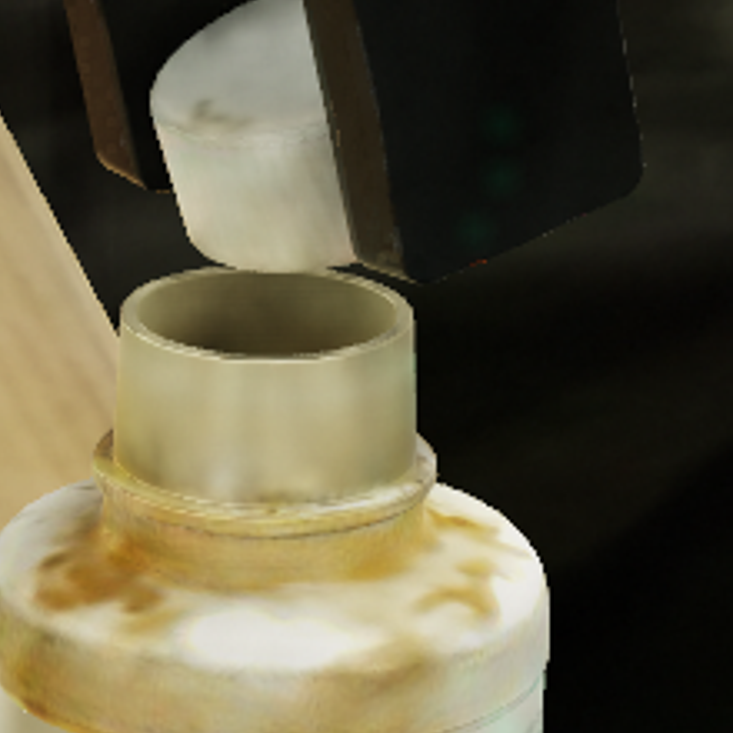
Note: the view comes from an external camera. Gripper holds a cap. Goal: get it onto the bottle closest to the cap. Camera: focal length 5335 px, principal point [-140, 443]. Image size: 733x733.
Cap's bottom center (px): [364, 180]
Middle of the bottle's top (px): [266, 310]
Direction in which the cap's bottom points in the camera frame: [0.32, 0.84, 0.44]
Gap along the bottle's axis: 7.4 mm

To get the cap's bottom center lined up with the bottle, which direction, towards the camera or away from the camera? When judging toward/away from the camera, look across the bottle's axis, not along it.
Towards

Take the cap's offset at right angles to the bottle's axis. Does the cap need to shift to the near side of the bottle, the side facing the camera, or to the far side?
near

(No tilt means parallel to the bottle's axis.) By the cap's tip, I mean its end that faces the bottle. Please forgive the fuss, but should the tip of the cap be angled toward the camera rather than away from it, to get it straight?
Yes

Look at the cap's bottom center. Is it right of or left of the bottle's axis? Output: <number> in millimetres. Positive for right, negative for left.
7.0

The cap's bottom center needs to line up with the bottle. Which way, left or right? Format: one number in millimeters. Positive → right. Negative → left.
-7.0

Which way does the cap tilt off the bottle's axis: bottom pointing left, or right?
Right
